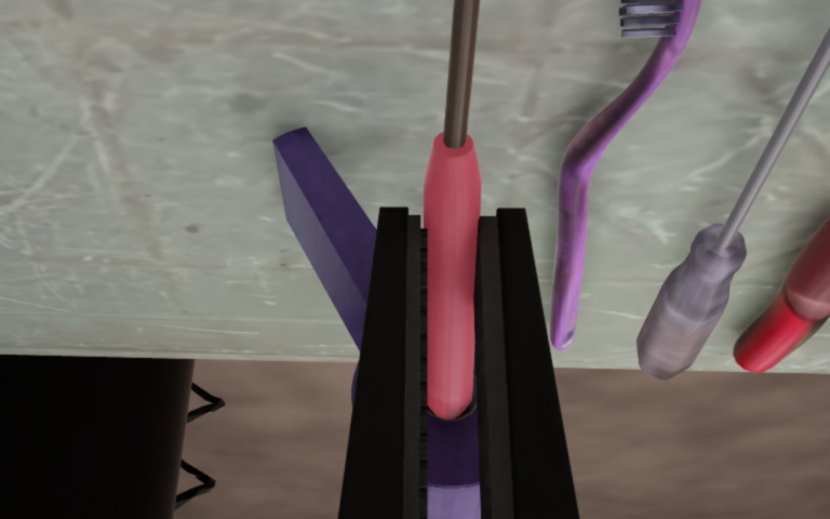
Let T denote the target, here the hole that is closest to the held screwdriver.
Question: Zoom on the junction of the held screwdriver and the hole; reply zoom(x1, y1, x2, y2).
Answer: zoom(330, 250, 560, 480)
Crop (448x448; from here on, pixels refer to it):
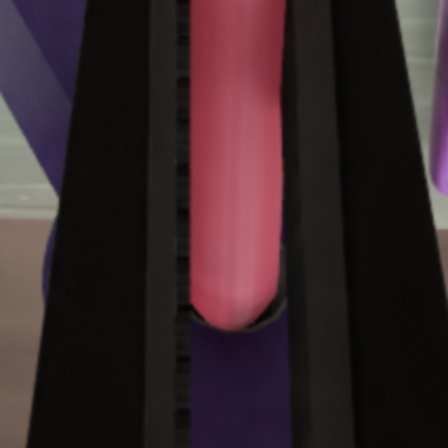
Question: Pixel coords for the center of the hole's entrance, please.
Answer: [232, 275]
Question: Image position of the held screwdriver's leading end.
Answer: [229, 301]
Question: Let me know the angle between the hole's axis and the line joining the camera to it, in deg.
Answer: 23°
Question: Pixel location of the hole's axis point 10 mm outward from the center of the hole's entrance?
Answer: [237, 237]
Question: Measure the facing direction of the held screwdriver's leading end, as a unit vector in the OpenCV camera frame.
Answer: [-0.01, 0.65, 0.76]
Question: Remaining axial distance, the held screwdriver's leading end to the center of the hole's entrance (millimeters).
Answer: 2.0 mm
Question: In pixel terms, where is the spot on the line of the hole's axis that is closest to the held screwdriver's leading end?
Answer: [233, 268]
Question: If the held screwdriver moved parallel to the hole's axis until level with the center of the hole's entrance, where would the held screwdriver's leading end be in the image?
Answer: [228, 308]
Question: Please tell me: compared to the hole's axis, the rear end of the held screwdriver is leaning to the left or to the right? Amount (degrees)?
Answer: Left, 2°
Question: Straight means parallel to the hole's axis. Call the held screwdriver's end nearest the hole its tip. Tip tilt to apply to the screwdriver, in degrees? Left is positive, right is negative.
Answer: +2°
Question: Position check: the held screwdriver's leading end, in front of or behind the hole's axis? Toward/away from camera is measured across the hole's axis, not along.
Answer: In front
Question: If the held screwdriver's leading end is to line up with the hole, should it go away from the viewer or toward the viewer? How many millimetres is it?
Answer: Away, 3.8 mm
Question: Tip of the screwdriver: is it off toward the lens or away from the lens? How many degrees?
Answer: Toward the lens, 10°
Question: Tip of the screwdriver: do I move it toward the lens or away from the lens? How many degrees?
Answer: Away from the lens, 10°
